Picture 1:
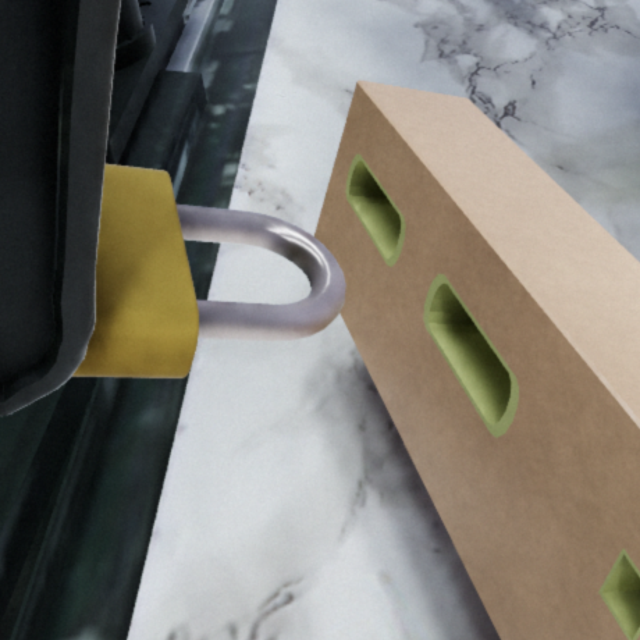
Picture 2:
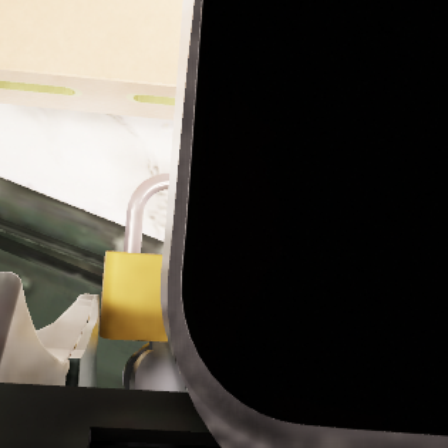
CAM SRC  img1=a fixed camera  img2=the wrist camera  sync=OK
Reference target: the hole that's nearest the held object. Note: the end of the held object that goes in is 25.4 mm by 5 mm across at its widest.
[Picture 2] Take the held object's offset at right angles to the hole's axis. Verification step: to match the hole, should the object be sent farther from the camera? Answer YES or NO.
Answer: YES
